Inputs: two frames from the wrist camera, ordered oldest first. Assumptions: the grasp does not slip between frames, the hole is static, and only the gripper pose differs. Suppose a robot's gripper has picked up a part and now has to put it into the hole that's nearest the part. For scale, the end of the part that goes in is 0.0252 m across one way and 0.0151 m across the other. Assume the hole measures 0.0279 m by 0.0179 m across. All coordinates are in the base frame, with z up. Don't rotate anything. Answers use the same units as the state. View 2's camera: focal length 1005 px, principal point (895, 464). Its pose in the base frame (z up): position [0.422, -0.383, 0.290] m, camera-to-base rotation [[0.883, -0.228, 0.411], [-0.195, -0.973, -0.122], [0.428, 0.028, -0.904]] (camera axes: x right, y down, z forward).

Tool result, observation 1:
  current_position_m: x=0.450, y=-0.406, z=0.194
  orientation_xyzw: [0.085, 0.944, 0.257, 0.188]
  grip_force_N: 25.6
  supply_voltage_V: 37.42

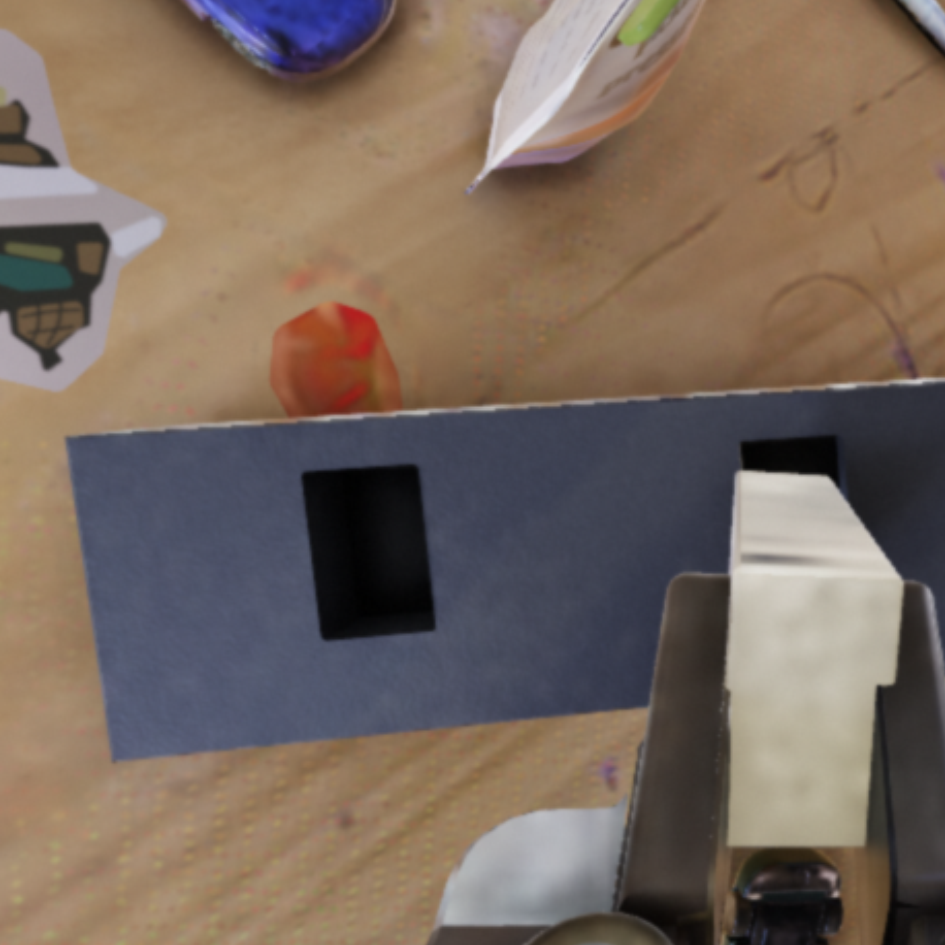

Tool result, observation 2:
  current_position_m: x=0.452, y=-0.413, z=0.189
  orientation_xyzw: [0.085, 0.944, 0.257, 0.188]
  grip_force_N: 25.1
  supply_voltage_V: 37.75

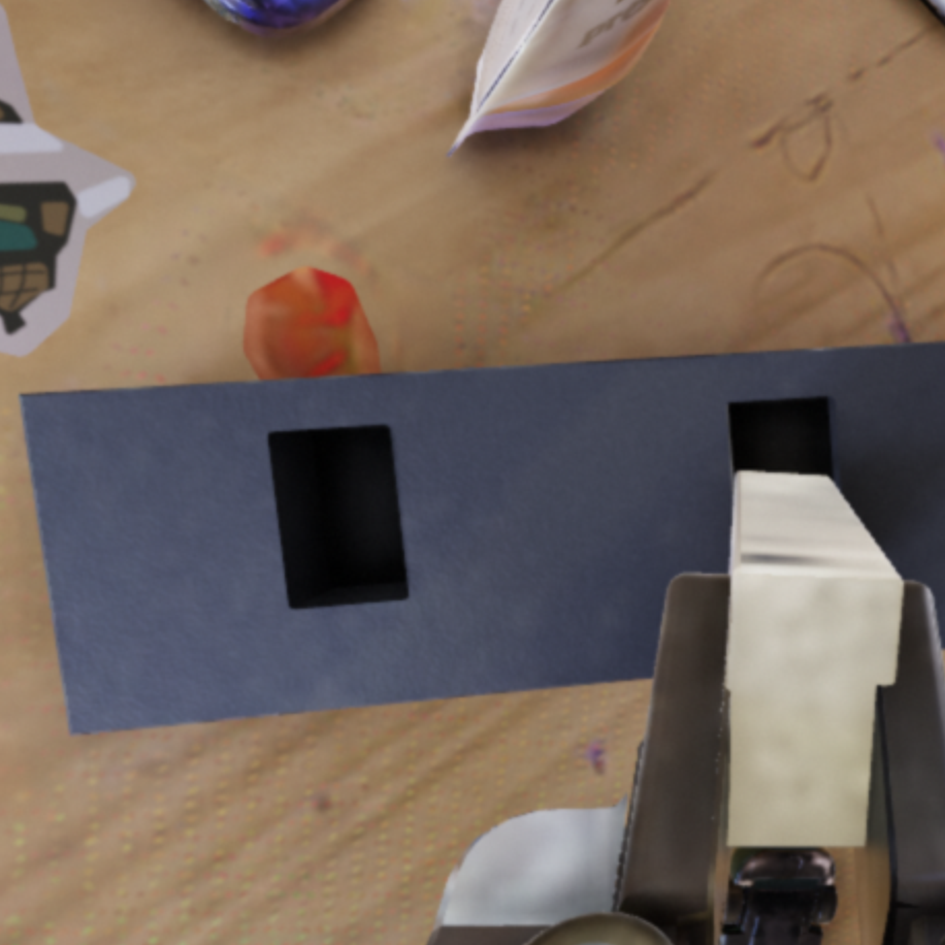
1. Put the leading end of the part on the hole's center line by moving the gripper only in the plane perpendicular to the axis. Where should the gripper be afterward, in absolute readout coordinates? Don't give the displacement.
x=0.455, y=-0.403, z=0.190

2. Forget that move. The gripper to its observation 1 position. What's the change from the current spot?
x=-0.002, y=0.007, z=0.005

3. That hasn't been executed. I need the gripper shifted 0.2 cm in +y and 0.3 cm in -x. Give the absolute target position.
x=0.449, y=-0.411, z=0.189
